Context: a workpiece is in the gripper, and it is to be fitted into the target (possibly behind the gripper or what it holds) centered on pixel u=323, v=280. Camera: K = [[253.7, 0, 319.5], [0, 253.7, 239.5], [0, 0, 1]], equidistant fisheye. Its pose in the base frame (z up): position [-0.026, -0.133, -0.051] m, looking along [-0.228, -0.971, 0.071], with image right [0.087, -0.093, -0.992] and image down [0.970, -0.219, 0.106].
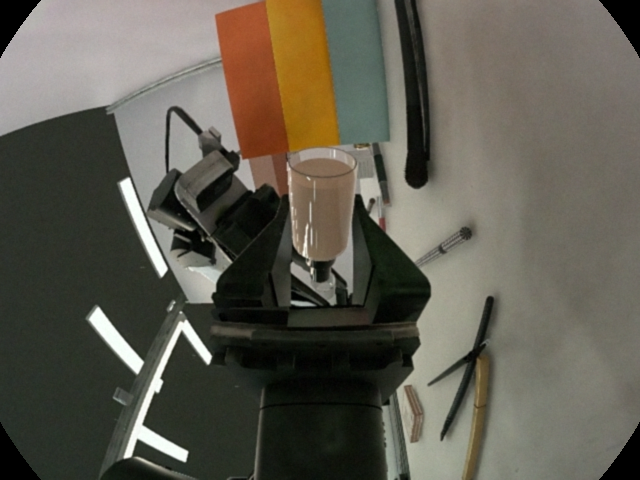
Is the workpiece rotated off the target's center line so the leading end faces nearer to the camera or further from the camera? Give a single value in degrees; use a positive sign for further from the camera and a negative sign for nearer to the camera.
-11.4
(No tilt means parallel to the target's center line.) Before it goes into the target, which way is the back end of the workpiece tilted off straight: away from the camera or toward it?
The back end is tilted 11.4° away from the camera.
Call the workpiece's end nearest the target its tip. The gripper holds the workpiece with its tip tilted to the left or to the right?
The tip is tilted to the left.
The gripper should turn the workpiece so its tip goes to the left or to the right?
So the tip goes to the right.
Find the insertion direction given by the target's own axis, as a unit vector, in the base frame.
[0.35, -0.94, 0.05]
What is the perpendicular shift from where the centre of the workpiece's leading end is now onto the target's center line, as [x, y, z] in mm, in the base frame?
[-9.6, -3.6, -1.1]
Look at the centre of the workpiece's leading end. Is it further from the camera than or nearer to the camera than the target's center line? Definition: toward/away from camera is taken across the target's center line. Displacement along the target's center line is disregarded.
nearer
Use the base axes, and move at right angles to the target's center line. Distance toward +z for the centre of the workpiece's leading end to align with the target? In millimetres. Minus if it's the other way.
-1
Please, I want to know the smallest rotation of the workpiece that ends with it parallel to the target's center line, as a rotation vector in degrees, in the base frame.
[5, 1, -12]
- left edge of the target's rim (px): (311, 282)
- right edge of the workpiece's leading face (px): (330, 274)
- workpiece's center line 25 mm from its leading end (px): (320, 253)
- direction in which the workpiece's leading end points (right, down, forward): [-0.01, 0.71, 0.70]
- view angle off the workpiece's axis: 37.3°
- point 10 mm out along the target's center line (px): (322, 276)
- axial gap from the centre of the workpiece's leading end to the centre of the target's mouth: 34 mm
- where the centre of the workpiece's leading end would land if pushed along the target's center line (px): (322, 291)
